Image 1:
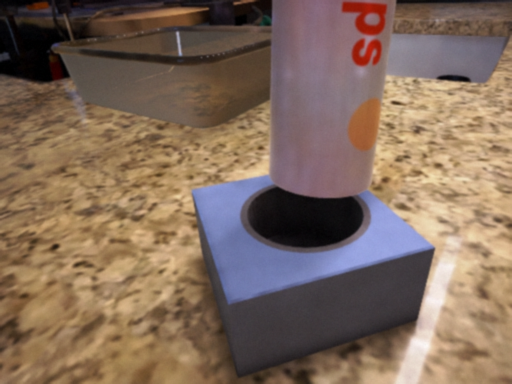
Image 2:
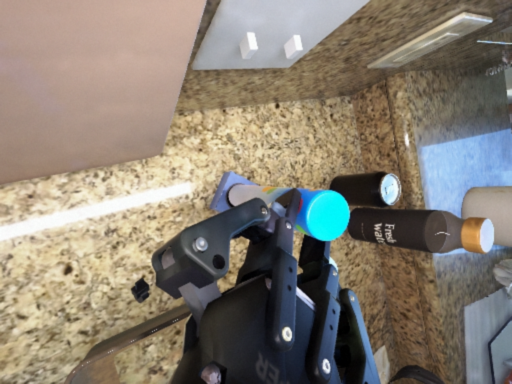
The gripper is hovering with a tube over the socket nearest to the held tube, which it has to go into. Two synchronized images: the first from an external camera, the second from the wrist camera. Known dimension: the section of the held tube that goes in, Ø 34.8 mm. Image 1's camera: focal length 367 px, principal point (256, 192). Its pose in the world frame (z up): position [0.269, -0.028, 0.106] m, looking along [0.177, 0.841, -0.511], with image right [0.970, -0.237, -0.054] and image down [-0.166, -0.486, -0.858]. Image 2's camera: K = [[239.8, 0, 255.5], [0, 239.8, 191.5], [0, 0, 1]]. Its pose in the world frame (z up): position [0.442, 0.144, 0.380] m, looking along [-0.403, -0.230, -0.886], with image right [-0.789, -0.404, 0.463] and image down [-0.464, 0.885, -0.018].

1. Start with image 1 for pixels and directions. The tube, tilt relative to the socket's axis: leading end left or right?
left

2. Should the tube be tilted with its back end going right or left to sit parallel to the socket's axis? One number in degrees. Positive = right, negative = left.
-3

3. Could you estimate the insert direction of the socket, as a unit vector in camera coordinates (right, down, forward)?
[0.05, 0.86, 0.51]

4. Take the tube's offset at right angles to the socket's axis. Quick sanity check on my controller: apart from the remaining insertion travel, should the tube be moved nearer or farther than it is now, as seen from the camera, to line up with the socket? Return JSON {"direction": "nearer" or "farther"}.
{"direction": "nearer"}

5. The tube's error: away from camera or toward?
Away from the camera.

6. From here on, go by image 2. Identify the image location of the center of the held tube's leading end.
(239, 195)

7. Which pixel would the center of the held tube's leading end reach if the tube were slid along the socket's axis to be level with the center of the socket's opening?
(236, 195)

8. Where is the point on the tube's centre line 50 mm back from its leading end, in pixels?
(249, 197)

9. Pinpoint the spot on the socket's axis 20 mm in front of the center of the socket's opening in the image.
(244, 197)

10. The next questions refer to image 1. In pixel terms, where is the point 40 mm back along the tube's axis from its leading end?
(330, 55)

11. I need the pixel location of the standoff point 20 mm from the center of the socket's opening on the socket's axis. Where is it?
(305, 160)

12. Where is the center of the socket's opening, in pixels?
(304, 211)

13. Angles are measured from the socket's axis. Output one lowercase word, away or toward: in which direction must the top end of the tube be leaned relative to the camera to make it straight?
toward

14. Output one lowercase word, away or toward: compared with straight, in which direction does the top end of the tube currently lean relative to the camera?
away

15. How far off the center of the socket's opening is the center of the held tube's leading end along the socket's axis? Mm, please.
11.7 mm

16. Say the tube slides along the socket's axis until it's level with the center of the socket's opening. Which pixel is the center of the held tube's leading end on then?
(317, 208)

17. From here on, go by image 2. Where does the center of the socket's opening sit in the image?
(239, 197)

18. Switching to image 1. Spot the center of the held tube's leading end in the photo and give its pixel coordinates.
(319, 179)

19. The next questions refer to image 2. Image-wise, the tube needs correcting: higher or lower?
Lower

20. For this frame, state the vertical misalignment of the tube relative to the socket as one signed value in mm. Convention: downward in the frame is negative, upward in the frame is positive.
+2.4 mm
